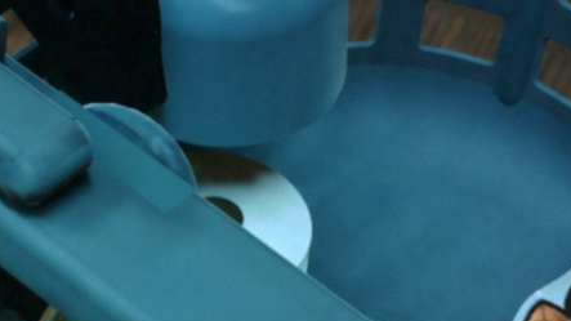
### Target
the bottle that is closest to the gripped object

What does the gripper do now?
Swing the gripped object's upper end 5° right, pivoting on its bottom. Shift the gripped object 2 mm right and 11 mm towards the camera. Then push it straight on.

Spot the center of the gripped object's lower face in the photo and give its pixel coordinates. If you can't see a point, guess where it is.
(224, 64)

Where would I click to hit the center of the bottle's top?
(216, 216)

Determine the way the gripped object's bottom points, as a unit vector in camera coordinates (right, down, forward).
[0.00, 0.69, 0.72]

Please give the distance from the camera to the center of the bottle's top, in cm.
44.6 cm

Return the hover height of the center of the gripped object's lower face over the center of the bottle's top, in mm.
19

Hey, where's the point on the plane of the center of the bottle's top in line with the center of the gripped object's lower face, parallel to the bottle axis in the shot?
(210, 158)
